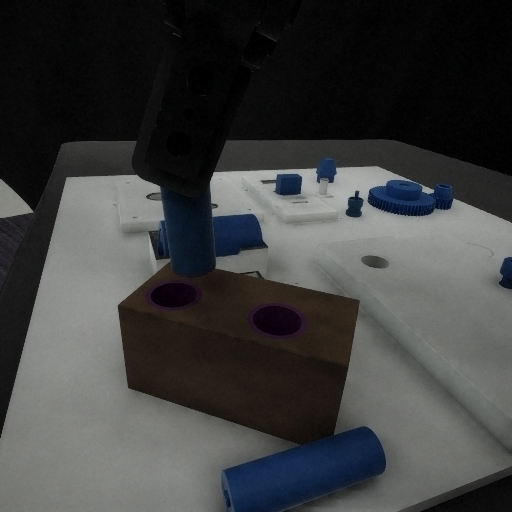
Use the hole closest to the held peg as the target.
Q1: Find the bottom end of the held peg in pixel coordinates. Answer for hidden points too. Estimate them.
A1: (194, 266)
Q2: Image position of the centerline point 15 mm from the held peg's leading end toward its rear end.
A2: (190, 228)
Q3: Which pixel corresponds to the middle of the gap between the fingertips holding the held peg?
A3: (180, 152)
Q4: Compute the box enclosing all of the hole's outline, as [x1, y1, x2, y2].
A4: [150, 282, 197, 307]
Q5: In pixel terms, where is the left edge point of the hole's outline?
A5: (150, 295)
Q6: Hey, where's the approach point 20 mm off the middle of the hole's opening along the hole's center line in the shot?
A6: (171, 245)
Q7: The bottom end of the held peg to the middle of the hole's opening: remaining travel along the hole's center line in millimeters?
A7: 11.7 mm
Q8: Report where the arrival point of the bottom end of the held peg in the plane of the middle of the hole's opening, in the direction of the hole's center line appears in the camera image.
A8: (194, 294)
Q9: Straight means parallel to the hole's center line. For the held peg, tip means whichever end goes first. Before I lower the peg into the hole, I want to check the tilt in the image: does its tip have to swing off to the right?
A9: No
